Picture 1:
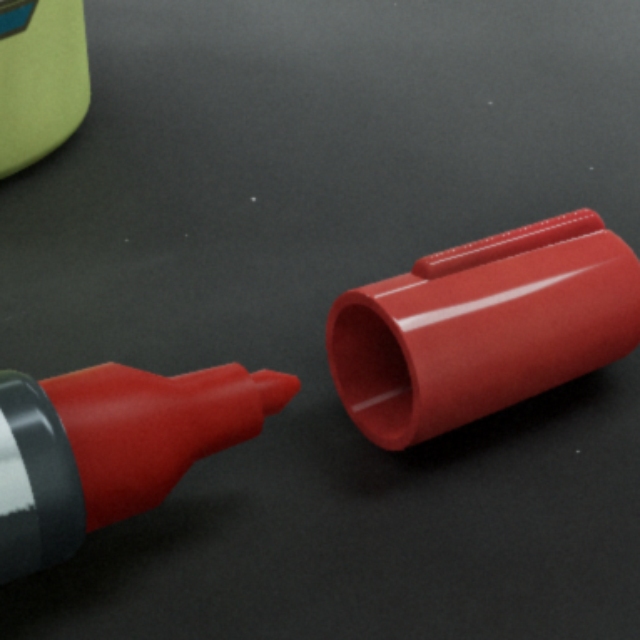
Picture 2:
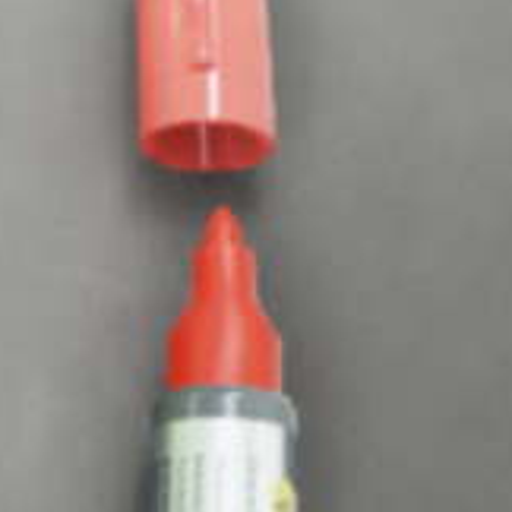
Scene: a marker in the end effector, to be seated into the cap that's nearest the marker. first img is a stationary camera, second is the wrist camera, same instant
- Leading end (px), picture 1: (299, 382)
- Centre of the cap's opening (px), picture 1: (370, 372)
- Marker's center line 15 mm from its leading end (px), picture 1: (163, 425)
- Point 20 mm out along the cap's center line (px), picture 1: (203, 430)
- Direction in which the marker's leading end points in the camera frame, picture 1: [0.80, -0.27, 0.53]
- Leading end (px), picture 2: (222, 207)
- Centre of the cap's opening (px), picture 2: (207, 147)
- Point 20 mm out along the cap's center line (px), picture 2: (210, 287)
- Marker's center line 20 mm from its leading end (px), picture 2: (223, 353)
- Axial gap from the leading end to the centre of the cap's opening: 0.0097 m
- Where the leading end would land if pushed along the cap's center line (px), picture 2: (220, 139)
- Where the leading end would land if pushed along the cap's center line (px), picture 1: (378, 355)

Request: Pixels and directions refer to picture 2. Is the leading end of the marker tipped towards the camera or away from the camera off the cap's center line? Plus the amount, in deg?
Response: 1 deg away

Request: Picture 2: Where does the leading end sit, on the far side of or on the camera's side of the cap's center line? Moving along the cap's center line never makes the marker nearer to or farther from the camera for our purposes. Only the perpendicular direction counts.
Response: Camera's side

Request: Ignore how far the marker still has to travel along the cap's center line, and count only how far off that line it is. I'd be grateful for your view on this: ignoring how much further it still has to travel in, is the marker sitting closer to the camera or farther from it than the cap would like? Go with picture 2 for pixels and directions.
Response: closer
